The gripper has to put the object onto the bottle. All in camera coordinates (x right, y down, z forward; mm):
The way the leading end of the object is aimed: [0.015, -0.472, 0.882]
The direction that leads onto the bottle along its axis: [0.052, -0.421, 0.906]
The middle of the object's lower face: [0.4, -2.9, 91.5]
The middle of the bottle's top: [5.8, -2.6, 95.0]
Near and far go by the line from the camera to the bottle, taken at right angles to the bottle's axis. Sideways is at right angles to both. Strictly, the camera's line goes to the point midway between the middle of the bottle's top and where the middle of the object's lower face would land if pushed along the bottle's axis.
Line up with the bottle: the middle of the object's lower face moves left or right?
right
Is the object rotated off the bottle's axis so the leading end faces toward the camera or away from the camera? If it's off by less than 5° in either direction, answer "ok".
ok
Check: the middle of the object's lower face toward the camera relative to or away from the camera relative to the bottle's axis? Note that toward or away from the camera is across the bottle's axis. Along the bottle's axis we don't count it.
toward
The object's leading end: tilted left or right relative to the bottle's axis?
left
